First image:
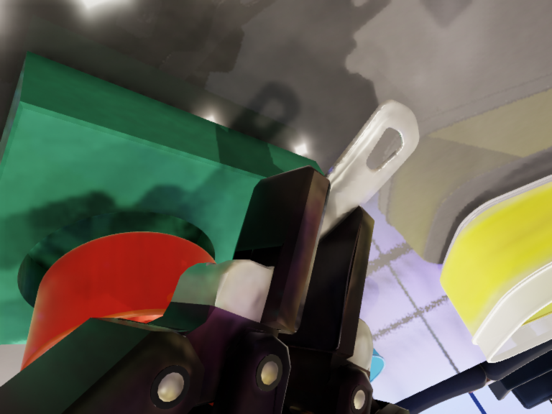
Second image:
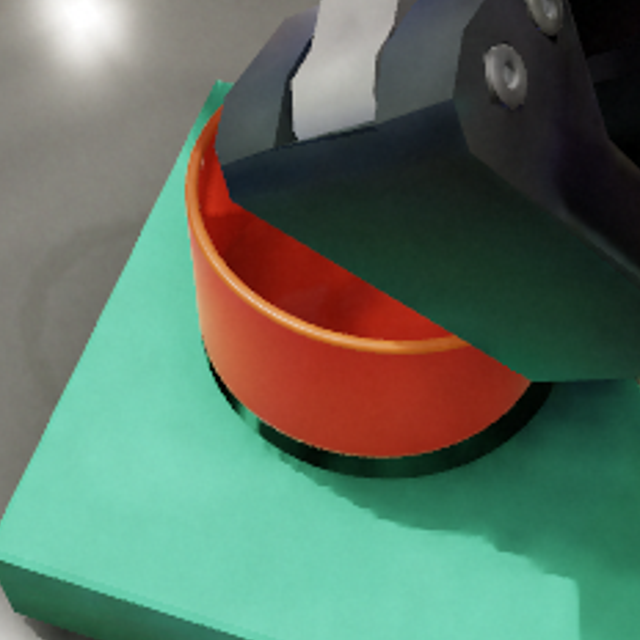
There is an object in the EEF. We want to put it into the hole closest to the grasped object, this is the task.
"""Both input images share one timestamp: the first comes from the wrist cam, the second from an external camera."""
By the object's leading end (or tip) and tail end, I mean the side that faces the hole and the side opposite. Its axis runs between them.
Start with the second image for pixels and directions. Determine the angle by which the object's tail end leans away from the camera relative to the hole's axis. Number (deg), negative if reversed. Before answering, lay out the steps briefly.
Leading end at [368, 316]
10 mm back along its center line: [374, 279]
If it were straight, that would be at [370, 283]
The difference has a component of 3.8 px away from the camera
At about 4.91 px/mm, that's 3.8 / 4.91 = 0.8 mm
Its tail end leans asin(0.8 / 10) = 5° that way, so its leading end points towards the camera
=> +5
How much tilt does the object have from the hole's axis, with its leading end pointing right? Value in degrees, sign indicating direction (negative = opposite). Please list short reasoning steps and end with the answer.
Leading end at [368, 316]
10 mm back along its center line: [374, 279]
If it were straight, that would be at [370, 283]
The difference has a component of 3.3 px right
At about 6.07 px/mm, that's 3.3 / 6.07 = 0.5 mm
Its tail end leans asin(0.5 / 10) = 3° that way, so its leading end points left
=> -3
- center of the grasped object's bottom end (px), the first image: [136, 287]
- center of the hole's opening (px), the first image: [125, 274]
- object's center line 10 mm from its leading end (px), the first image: [137, 310]
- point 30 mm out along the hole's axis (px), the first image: [135, 353]
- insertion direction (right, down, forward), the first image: [-0.34, -0.70, 0.63]
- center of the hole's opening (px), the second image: [381, 314]
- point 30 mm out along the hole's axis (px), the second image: [389, 206]
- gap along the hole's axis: 4.0 mm
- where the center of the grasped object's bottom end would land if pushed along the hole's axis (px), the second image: [367, 329]
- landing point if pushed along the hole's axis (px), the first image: [135, 278]
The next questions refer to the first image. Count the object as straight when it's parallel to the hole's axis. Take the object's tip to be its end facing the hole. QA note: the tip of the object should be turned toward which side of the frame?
Left
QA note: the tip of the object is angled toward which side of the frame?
Right
